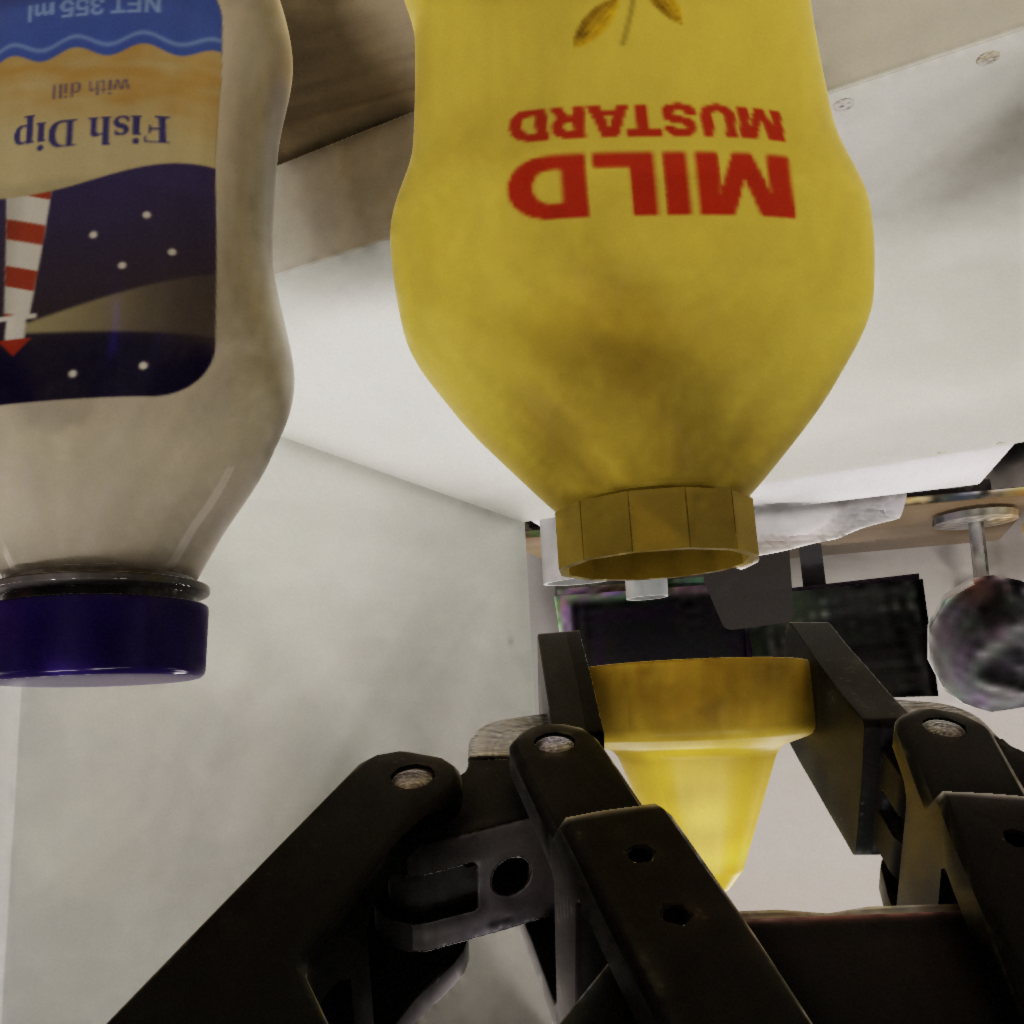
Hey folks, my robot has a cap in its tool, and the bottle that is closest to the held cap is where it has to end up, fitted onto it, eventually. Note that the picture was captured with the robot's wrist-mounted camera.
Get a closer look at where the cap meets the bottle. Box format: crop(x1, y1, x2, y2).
crop(410, 470, 890, 950)
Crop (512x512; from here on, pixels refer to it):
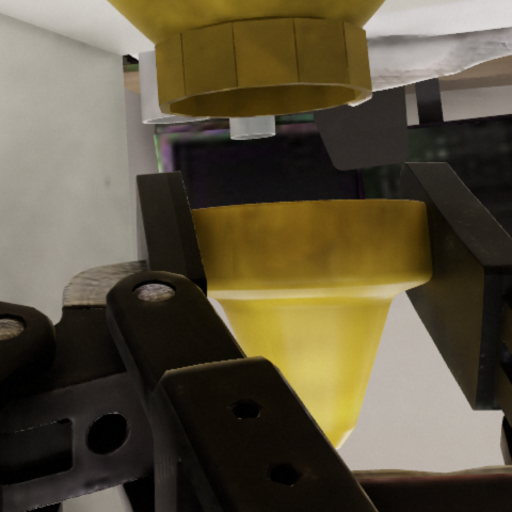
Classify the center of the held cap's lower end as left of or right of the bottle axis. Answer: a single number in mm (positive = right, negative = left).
3.9
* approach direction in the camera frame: [-0.05, -0.97, 0.22]
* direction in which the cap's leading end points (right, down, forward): [-0.03, -0.97, 0.22]
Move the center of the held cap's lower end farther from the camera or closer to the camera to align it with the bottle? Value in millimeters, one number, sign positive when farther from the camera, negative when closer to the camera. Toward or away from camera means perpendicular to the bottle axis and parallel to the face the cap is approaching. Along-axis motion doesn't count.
-7.8
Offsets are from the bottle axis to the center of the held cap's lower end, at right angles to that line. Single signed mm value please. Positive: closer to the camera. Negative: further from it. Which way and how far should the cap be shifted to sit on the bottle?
7.8
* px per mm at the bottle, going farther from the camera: 1.0
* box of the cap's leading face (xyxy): [176, 199, 425, 216]
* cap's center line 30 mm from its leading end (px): (313, 410)
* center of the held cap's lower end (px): (298, 208)
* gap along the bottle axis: 16.0 mm
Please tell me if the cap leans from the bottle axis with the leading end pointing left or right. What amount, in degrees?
right, 1 degree
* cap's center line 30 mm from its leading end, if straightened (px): (317, 410)
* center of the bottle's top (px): (263, 102)
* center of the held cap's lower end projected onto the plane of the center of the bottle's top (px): (288, 107)
